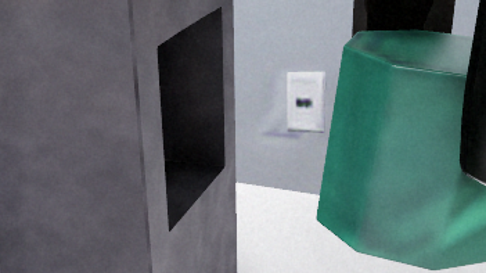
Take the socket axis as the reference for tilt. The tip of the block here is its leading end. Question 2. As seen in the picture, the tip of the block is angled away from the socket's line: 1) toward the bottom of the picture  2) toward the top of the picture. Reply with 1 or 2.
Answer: 2

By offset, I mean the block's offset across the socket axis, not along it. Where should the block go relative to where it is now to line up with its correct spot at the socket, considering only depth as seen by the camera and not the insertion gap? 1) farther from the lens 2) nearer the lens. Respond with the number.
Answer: 2

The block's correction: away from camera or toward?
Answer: Toward the camera.
